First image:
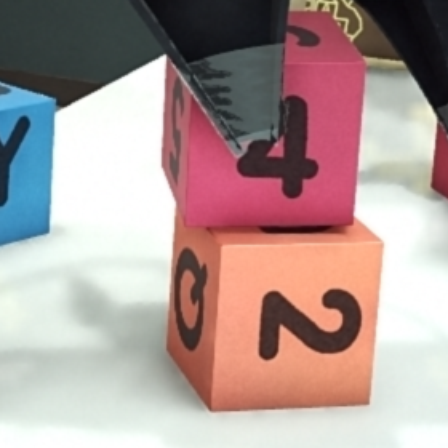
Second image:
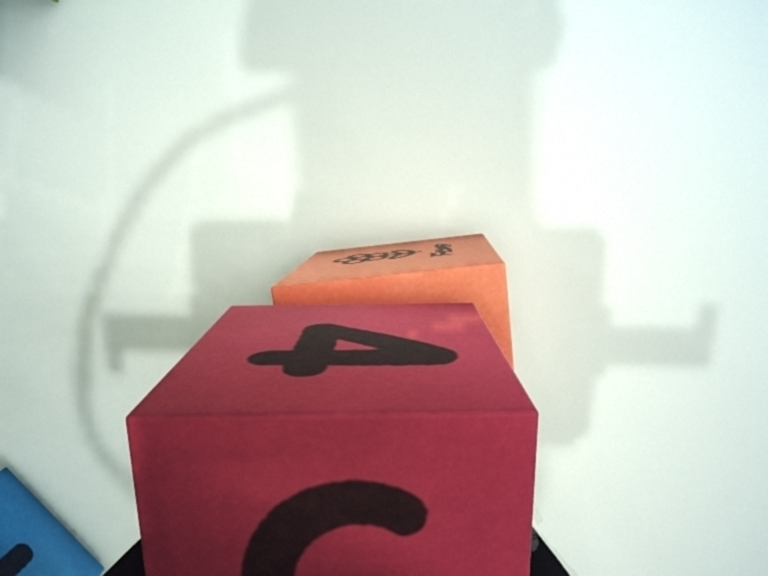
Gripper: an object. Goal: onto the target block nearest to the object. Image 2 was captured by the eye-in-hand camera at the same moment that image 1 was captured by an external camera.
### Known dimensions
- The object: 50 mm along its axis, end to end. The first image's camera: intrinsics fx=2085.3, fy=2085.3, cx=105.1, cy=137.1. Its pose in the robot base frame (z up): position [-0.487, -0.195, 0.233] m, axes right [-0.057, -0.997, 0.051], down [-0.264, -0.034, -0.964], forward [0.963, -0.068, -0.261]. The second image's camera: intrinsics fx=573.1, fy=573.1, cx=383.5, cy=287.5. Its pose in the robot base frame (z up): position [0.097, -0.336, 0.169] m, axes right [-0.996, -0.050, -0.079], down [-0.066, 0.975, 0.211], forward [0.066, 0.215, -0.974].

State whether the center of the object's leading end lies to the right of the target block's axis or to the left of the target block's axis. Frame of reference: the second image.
left

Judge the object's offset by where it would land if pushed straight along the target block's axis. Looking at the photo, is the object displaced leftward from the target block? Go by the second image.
Yes

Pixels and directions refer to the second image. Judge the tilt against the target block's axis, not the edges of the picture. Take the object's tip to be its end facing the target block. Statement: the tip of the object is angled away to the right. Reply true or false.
false

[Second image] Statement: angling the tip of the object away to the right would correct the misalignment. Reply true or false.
true

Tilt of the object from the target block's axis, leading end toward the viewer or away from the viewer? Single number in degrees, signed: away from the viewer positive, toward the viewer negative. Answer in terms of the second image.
0

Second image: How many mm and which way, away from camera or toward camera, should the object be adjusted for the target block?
7.4 mm toward the camera.

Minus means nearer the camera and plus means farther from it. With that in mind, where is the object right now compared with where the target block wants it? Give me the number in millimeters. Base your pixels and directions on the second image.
+7.4 mm

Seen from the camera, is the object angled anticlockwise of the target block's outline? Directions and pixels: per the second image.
No

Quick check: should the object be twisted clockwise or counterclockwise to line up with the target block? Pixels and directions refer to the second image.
counterclockwise
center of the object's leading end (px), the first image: (254, 194)
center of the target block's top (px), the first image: (277, 217)
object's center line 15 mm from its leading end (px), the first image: (257, 148)
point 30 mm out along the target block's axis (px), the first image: (284, 119)
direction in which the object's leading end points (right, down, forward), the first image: [-0.03, 0.94, 0.34]
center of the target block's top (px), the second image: (398, 384)
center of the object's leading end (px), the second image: (354, 414)
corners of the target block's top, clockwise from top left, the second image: (268, 286), (506, 260), (524, 479), (303, 494)
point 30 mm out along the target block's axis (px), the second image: (389, 451)
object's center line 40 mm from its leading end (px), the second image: (343, 537)
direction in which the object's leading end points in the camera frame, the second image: [-0.01, -0.24, 0.97]
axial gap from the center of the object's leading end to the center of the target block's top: 3.9 mm
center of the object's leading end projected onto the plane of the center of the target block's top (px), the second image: (357, 407)
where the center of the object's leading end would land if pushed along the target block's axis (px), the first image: (253, 207)
